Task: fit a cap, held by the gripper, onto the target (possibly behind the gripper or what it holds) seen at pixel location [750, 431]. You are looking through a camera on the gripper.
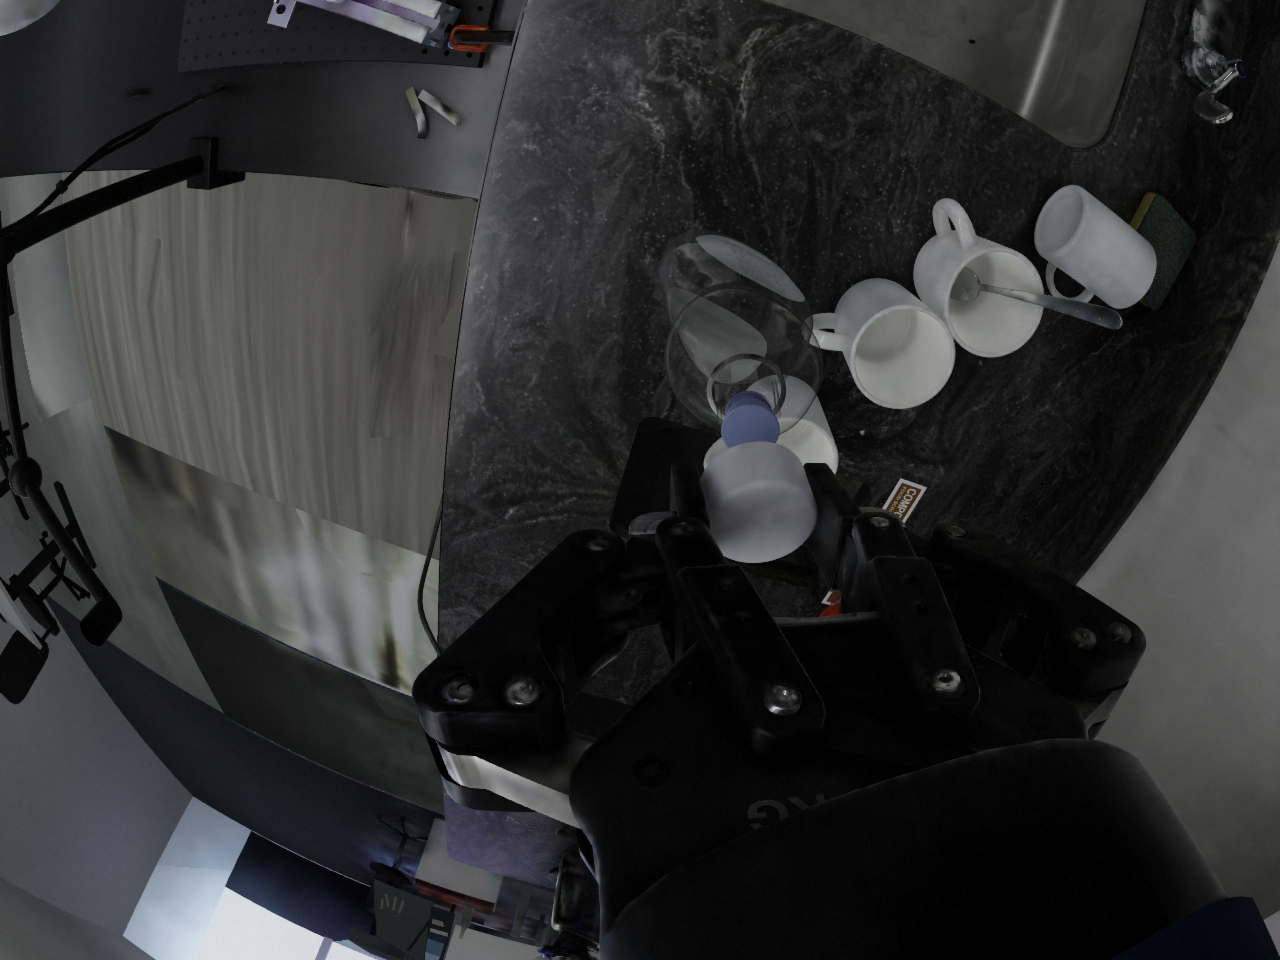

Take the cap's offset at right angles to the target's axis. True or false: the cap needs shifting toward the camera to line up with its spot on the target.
False
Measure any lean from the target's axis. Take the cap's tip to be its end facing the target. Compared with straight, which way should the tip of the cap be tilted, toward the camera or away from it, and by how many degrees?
Away from the camera, 7.1°
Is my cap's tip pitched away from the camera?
No.
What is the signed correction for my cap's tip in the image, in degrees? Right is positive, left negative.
7.8°
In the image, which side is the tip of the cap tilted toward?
Left
